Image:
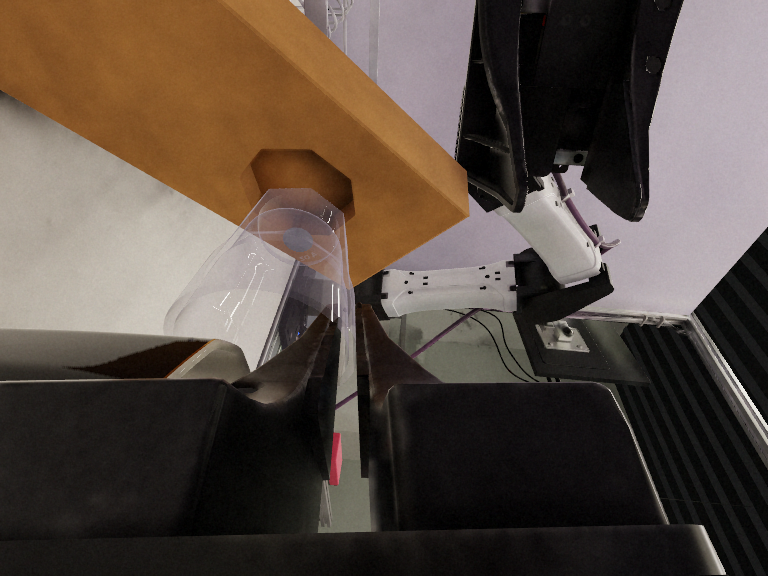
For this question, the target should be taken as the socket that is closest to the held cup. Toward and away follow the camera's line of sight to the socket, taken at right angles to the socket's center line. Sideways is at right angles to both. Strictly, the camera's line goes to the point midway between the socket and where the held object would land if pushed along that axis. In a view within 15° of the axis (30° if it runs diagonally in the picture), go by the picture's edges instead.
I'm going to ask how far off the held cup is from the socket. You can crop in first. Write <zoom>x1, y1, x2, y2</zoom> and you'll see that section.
<zoom>80, 50, 450, 420</zoom>
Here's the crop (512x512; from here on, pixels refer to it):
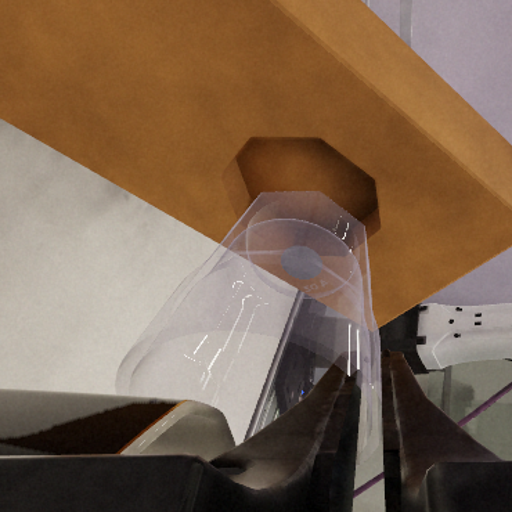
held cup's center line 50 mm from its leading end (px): (272, 353)
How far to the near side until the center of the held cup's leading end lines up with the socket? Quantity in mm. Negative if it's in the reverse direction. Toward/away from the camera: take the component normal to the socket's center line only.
13.4
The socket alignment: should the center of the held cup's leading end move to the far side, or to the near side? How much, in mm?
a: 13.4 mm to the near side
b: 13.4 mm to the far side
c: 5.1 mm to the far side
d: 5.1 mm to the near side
a
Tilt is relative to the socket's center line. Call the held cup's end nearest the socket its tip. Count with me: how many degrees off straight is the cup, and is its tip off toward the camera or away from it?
12 degrees, away from the camera.
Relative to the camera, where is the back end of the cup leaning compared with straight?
Toward the camera
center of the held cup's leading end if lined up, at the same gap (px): (298, 218)
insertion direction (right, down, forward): [0.08, -0.81, 0.58]
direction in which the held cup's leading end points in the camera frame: [0.01, -0.68, 0.73]
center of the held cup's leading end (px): (303, 249)
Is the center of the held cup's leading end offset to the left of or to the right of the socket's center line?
right
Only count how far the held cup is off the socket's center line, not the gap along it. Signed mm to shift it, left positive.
4.2 mm
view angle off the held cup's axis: 36°
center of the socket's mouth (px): (303, 203)
